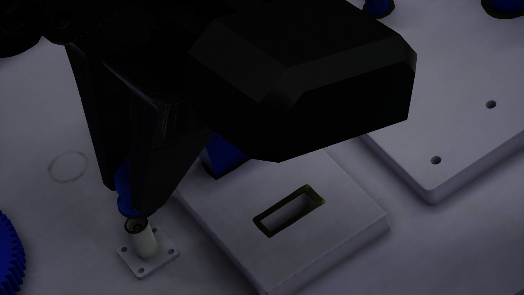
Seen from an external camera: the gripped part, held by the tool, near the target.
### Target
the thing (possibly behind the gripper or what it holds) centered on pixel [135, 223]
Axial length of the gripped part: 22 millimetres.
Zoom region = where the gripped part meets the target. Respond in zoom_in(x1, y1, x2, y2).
zoom_in(90, 150, 190, 250)
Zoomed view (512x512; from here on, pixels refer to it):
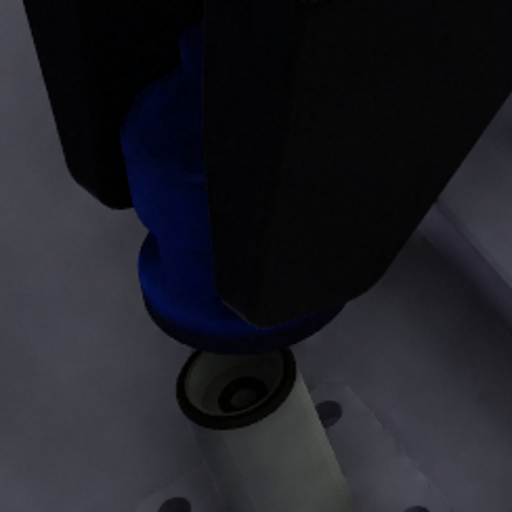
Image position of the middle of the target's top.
[234, 375]
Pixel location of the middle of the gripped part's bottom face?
[250, 286]
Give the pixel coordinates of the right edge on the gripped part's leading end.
[355, 257]
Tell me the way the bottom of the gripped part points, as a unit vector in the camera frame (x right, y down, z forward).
[0.09, 0.76, 0.65]
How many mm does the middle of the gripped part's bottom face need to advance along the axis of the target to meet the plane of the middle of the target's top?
5.4 mm
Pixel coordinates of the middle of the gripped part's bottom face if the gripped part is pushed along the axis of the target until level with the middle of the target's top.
[271, 337]
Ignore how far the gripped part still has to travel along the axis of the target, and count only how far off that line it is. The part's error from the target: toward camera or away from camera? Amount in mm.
Away from camera, 1.9 mm.
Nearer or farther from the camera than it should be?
farther
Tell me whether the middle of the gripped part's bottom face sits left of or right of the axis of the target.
Right
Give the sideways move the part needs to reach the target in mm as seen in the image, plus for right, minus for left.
-3.3 mm
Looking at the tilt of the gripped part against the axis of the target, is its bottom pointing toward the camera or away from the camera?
Toward
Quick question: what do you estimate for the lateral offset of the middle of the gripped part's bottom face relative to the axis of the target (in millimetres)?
3.8 mm
